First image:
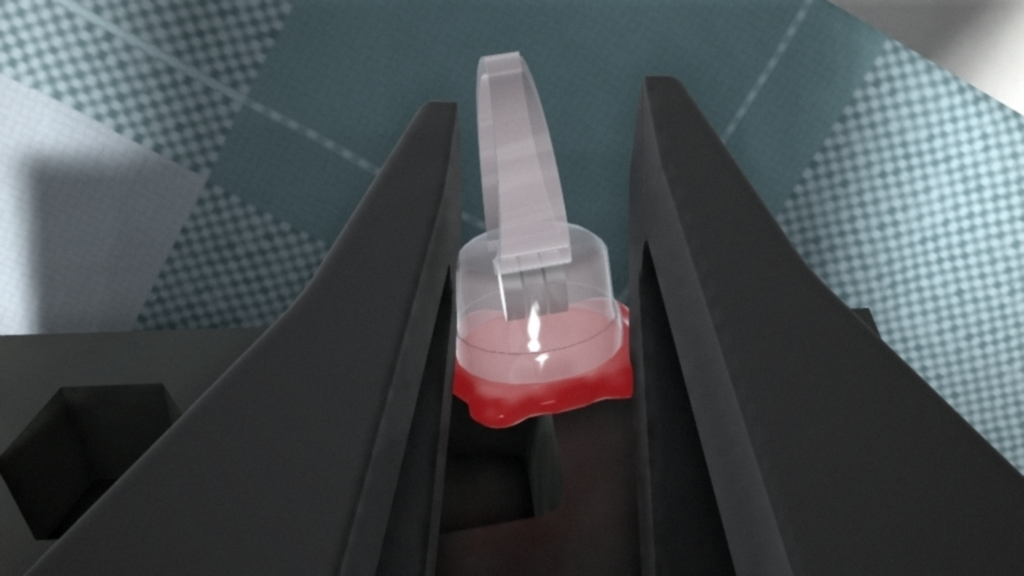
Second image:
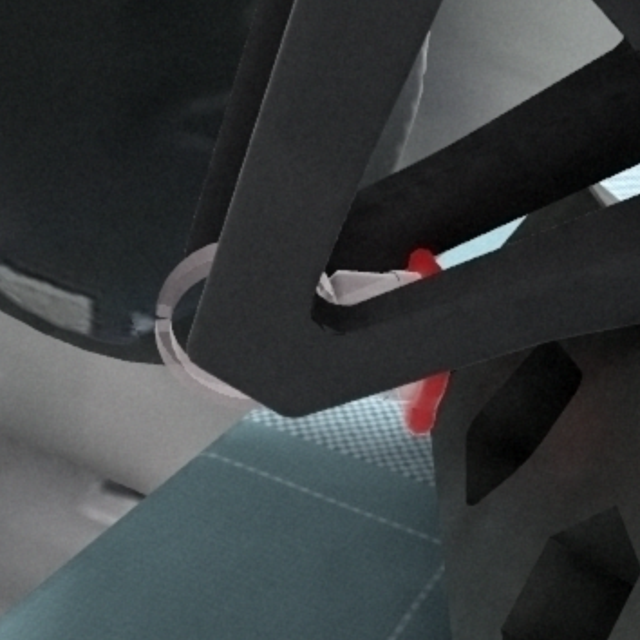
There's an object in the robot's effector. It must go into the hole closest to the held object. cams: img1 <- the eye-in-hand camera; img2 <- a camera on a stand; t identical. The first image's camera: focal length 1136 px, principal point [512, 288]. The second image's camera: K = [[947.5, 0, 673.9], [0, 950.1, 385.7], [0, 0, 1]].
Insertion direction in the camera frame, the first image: [-0.10, 0.65, 0.76]
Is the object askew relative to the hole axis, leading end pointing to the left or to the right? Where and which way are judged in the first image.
Right
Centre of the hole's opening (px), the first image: [459, 440]
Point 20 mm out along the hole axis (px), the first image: [472, 325]
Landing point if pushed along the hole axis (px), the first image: [531, 438]
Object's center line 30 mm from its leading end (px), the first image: [508, 78]
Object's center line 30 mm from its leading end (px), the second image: [176, 318]
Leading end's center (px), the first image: [545, 371]
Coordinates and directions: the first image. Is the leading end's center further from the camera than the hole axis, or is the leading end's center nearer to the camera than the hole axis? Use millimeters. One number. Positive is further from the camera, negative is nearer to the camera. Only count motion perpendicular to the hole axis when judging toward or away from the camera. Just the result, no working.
+1.7
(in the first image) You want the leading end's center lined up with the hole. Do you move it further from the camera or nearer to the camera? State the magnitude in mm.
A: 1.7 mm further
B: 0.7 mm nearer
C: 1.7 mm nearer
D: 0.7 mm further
C
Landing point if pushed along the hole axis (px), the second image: [510, 387]
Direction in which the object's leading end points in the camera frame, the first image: [0.12, 0.91, 0.40]
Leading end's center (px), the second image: [436, 338]
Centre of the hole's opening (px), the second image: [517, 416]
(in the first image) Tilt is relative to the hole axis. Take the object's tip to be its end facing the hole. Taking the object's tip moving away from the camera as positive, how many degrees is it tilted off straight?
-25°
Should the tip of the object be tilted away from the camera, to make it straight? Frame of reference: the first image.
Yes
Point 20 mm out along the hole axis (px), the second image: [386, 332]
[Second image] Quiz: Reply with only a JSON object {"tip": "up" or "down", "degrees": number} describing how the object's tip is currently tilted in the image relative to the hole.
{"tip": "up", "degrees": 29}
